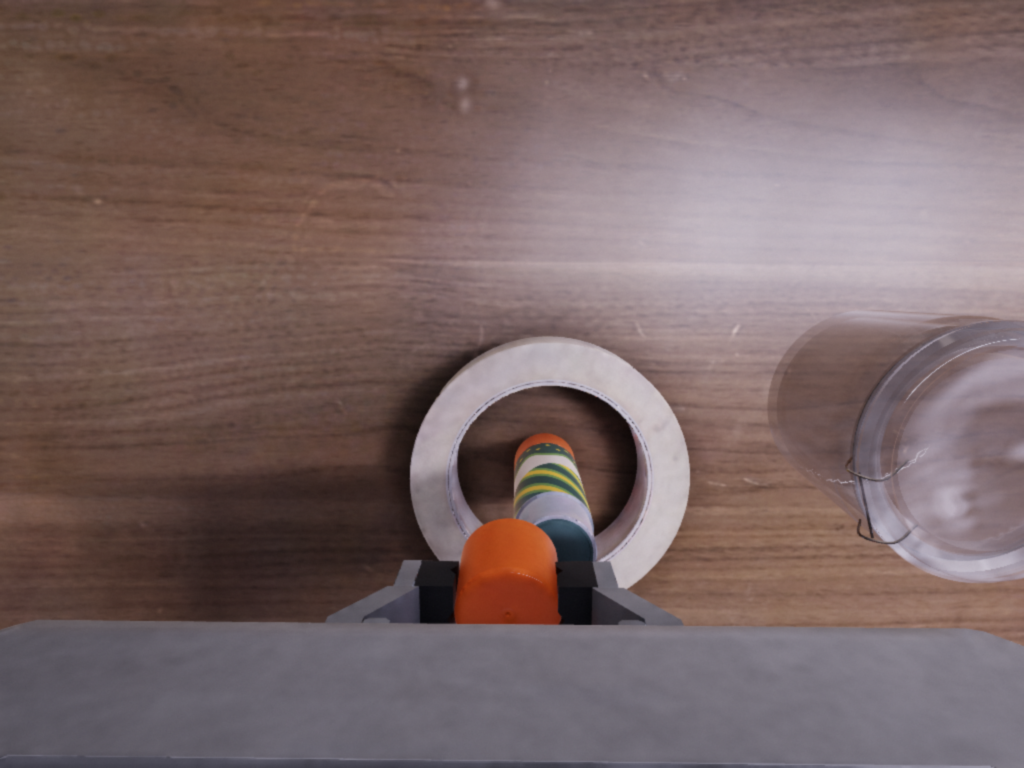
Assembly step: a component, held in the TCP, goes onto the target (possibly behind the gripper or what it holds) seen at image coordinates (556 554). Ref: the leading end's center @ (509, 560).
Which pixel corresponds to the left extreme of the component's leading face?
(461, 562)
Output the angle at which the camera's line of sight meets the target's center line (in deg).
24
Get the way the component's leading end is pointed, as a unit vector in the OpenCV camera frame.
[0.01, -0.31, 0.95]
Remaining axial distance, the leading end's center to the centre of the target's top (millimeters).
15.5 mm
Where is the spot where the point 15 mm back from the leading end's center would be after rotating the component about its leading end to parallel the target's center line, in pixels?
(508, 585)
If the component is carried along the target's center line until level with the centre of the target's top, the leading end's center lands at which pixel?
(509, 538)
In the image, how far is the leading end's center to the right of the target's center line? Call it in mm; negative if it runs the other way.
-13.8
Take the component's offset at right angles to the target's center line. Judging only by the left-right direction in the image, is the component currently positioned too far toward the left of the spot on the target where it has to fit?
Yes
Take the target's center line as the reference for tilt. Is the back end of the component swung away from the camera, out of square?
Yes
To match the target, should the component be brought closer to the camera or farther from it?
Farther
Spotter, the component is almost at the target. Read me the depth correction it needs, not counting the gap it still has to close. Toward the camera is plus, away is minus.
-5.7 mm
